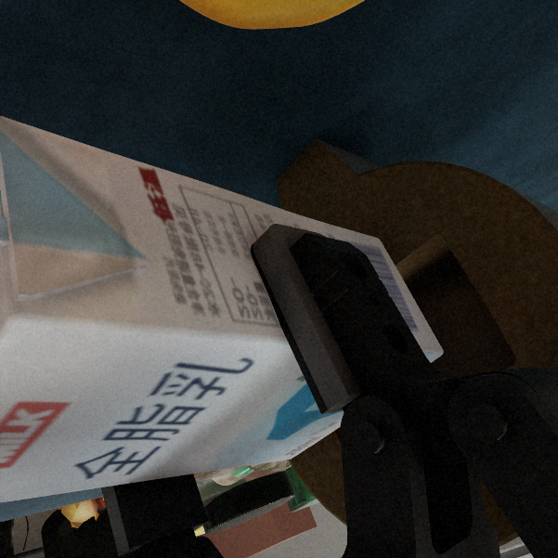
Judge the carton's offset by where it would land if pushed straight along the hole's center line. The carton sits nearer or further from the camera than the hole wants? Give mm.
Further, 6.2 mm.
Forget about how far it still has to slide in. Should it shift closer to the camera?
Yes
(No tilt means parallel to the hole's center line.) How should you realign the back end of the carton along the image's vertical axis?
Tilt it down
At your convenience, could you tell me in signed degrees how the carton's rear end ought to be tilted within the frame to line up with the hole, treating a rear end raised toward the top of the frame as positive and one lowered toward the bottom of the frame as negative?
-4°
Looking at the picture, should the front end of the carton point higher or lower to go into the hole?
higher
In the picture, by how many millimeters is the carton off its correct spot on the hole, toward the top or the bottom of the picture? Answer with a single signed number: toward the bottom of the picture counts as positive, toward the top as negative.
-0.6 mm
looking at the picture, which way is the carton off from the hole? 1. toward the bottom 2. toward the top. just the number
2
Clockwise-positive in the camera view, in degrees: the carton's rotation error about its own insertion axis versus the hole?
-3°
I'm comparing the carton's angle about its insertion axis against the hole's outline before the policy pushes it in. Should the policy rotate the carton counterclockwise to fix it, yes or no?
No.
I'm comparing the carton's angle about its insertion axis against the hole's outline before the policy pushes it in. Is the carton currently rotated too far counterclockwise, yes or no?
Yes.
